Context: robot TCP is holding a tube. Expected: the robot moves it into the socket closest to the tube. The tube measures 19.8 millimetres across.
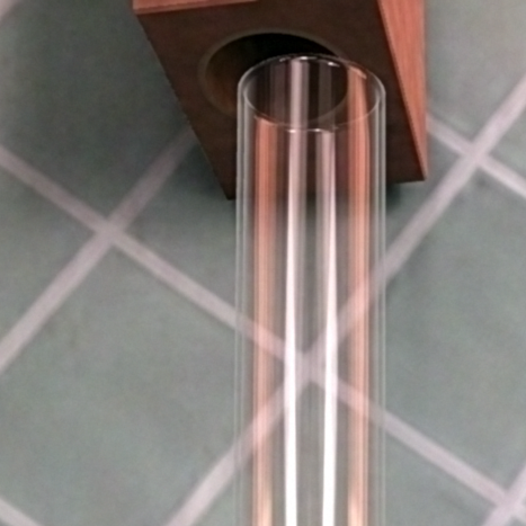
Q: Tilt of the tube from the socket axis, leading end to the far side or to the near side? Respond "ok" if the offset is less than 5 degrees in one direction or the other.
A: Near side
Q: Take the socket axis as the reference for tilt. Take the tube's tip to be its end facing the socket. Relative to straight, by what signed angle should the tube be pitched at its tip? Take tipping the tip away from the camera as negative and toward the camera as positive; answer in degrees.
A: -7°
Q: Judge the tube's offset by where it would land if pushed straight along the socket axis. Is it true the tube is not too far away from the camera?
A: Yes
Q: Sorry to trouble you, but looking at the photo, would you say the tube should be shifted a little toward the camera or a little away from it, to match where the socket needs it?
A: away
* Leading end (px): (311, 91)
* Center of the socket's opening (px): (277, 80)
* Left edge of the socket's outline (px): (205, 77)
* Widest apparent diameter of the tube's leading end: 146 px
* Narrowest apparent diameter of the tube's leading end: 76 px
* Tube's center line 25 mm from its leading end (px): (310, 269)
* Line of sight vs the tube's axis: 61 degrees
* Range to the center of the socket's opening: 24.0 cm
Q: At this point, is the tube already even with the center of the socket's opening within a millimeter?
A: No
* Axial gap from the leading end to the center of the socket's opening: 10.5 mm
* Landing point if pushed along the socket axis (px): (311, 24)
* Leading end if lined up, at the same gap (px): (277, 144)
